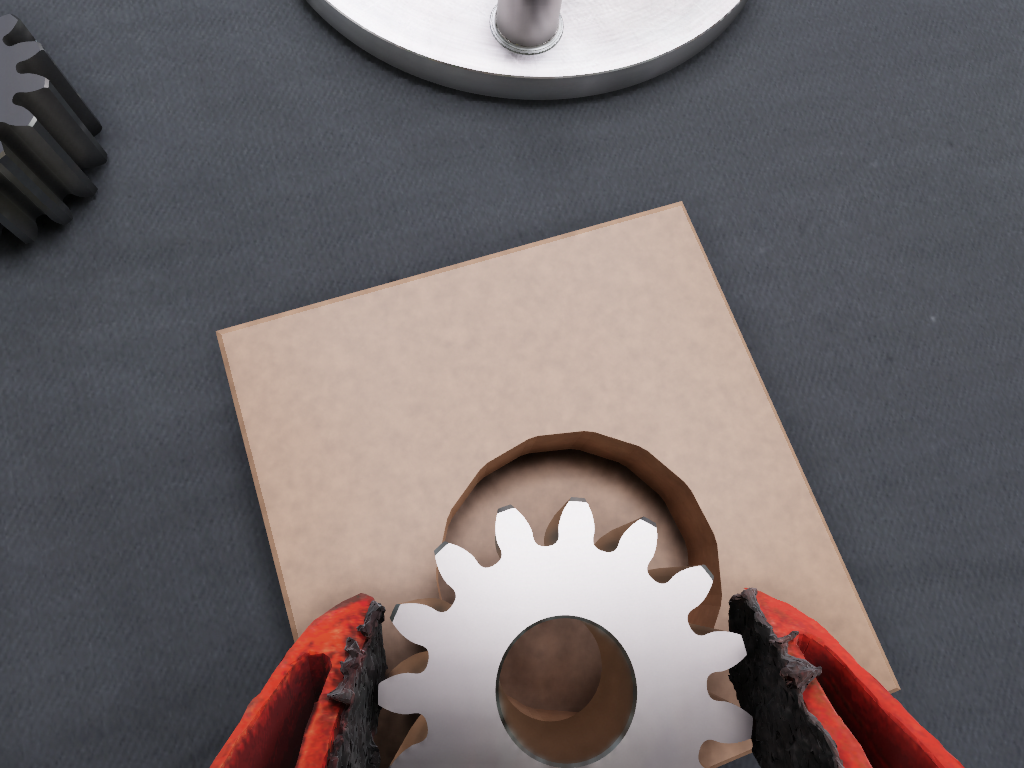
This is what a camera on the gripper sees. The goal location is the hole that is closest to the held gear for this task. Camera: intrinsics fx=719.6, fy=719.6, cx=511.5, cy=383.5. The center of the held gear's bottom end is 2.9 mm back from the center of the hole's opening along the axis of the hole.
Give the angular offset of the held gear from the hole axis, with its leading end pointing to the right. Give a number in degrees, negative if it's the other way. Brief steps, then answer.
Leading end at (549, 664)
20 mm back along its center line: (562, 683)
If it were straight, that would be at (571, 680)
The difference has a component of 9.0 px to the left
At about 8.42 px/mm, that's 9.0 / 8.42 = 1.1 mm
Its back end leans asin(1.1 / 20) = 3° that way, so its leading end points to the right
Final answer: 3
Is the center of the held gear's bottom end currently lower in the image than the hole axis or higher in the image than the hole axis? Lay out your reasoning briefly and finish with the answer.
Leading end at (549, 664), hole at (581, 571)
Gap along the axis ≈ 2.9 mm
Pushed straight in, it lands at (546, 662)
Its miss has a component of 90.4 px toward the bottom of the picture
Scale that way ≈ 6.95 px/mm
Offset = 90.4 / 6.95 = 13.0 mm
Final answer: lower
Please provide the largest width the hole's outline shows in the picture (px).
297 px
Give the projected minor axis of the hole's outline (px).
281 px
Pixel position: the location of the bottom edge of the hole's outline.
(585, 729)
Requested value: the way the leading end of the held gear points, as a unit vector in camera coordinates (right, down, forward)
[-0.02, 0.26, 0.96]
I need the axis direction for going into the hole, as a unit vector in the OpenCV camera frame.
[-0.08, 0.28, 0.96]
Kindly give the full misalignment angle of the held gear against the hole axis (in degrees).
3°
